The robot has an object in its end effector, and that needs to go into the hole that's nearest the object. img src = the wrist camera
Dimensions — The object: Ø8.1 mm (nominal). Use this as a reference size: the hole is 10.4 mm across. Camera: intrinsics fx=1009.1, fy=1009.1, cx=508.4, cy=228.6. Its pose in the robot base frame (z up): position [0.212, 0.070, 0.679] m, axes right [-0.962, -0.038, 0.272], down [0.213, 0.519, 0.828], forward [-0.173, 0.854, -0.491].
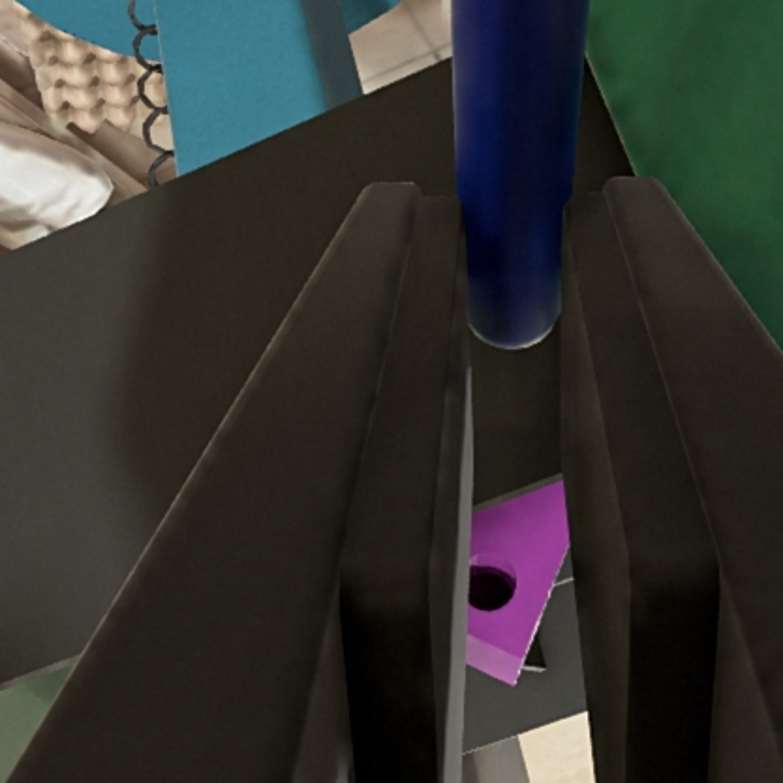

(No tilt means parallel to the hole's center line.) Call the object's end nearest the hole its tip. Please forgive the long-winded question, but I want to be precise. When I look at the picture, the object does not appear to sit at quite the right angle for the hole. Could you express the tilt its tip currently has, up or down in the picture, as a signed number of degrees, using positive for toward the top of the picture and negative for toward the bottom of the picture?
-9.7°

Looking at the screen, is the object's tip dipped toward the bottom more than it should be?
Yes

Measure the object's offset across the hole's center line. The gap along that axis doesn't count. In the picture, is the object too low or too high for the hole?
It's too low in the picture.

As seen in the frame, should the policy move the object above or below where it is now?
Above

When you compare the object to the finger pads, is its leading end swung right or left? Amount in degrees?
left, 1.5 deg

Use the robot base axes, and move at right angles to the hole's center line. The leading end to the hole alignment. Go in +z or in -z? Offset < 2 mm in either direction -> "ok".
-z

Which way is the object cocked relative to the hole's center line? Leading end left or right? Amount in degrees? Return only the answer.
right, 1.2 deg

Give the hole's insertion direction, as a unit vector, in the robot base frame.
[0.00, 1.00, 0.00]

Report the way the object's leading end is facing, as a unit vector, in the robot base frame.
[0.02, 0.99, 0.17]
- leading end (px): [510, 319]
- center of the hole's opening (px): [488, 581]
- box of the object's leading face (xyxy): [464, 283, 556, 358]
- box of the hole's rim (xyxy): [459, 552, 516, 611]
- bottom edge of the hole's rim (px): [487, 611]
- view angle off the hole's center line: 12.1 deg
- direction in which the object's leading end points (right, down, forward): [-0.02, 0.66, 0.75]

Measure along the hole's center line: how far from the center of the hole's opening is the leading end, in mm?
Can't tell exactly when looking along the axis: about 105 to 126 mm. A look from the side would help.
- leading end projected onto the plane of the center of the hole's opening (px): [484, 605]
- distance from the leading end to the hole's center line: 4.2 mm
